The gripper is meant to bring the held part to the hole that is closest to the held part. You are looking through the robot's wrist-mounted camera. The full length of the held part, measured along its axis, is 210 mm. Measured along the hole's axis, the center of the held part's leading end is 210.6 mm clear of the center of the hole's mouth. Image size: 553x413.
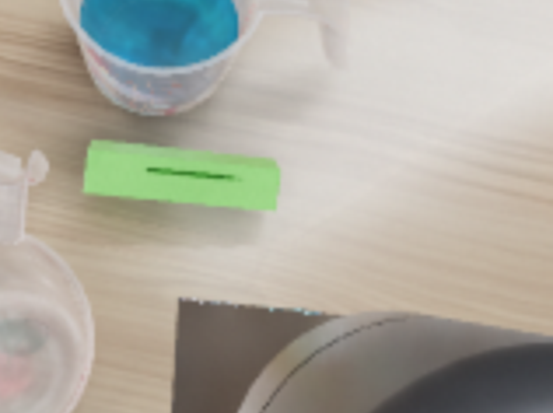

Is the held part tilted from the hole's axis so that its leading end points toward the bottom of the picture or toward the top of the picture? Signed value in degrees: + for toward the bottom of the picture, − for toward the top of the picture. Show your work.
Leading end at [261, 306]
30 mm back along its center line: [273, 346]
If it were straight, that would be at [275, 347]
The difference has a component of 1.2 px toward the top of the picture
At about 4.24 px/mm, that's 1.2 / 4.24 = 0.3 mm
Its rear end leans asin(0.3 / 30) = 1° that way, so its leading end points toward the bottom of the picture
So: 1

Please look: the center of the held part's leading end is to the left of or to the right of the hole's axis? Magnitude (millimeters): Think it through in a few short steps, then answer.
Leading end at [261, 306], hole at [194, 174]
Gap along the axis ≈ 210.6 mm
Pushed straight in, it lands at [212, 165]
Its miss has a component of 17.6 px to the right
Scale that way ≈ 2.16 px/mm
Offset = 17.6 / 2.16 = 8.1 mm
So: 8.1 mm right
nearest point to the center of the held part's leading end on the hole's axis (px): [230, 323]
